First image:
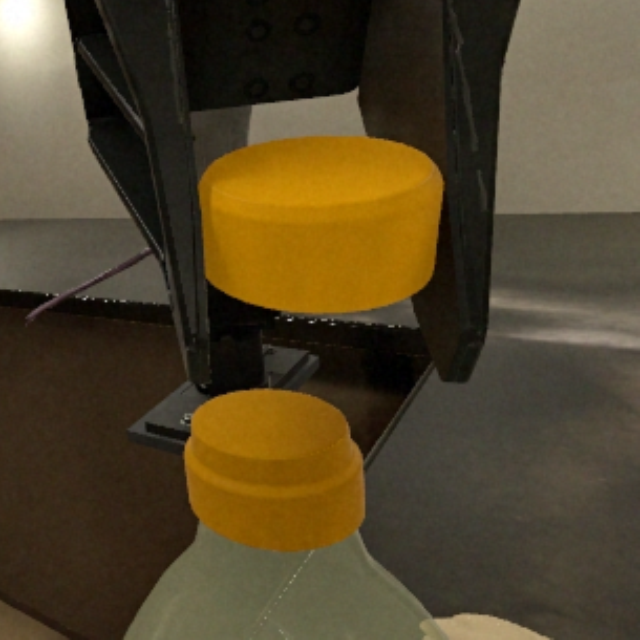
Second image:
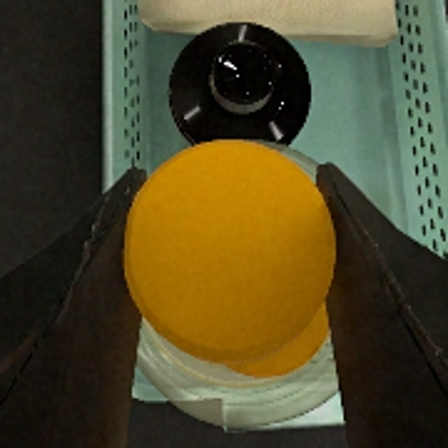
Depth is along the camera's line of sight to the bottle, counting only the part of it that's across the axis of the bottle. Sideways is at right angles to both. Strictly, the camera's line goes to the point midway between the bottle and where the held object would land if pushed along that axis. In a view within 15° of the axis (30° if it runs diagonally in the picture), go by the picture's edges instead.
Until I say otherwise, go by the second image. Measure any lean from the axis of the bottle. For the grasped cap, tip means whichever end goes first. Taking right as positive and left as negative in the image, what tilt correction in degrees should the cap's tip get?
-3°
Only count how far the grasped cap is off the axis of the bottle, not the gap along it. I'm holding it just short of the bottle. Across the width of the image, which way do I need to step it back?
To the right.
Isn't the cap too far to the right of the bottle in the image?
No
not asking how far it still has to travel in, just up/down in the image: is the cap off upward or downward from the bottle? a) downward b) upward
b
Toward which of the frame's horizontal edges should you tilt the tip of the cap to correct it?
Toward the top edge
